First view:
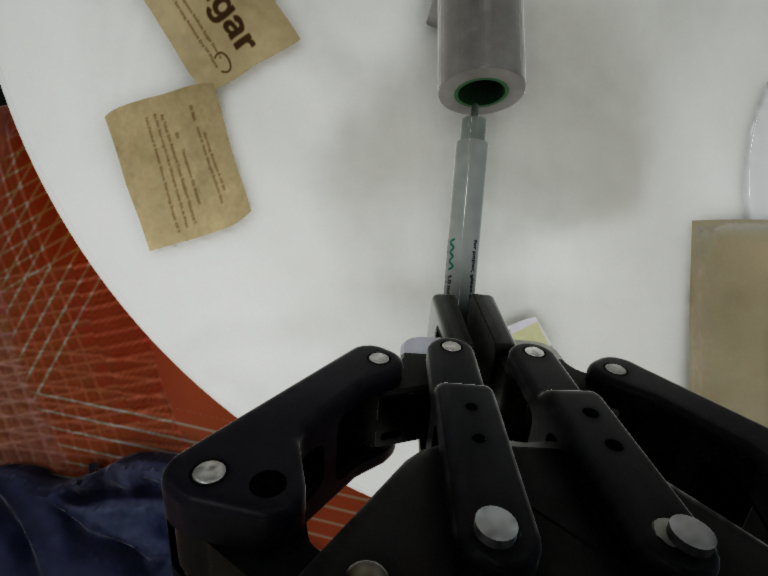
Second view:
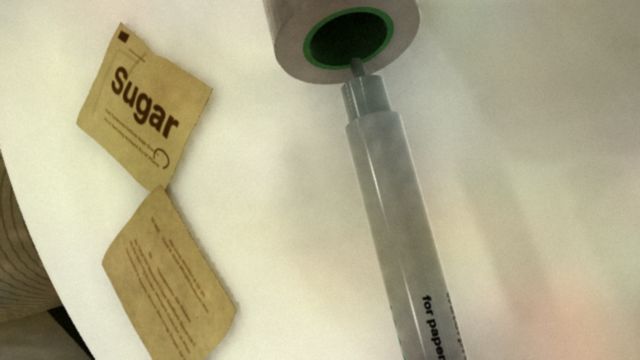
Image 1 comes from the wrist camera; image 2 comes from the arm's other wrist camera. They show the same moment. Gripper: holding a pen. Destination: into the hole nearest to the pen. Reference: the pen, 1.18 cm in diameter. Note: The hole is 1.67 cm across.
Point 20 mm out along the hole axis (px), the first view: (482, 145)
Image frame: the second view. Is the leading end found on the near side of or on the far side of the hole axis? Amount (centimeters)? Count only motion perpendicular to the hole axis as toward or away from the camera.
0.36 cm to the far side
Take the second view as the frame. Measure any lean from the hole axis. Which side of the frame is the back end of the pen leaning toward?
Left
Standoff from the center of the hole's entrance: 0.21 cm
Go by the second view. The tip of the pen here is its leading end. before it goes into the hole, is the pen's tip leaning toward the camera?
yes
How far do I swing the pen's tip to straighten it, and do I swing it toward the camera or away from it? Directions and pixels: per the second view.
6°, away from the camera
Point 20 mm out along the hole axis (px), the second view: (374, 122)
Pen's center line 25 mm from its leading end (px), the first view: (469, 170)
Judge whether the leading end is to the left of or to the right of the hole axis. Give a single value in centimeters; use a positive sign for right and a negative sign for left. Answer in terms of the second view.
0.01
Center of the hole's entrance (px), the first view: (481, 93)
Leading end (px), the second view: (354, 58)
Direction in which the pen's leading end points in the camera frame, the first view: [0.10, -0.99, 0.07]
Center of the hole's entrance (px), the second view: (348, 40)
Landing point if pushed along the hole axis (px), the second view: (352, 50)
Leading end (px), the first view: (475, 103)
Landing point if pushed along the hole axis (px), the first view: (475, 98)
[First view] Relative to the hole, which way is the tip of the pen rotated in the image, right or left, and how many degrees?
Right, 6 degrees
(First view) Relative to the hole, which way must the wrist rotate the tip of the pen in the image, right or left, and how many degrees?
Left, 6 degrees
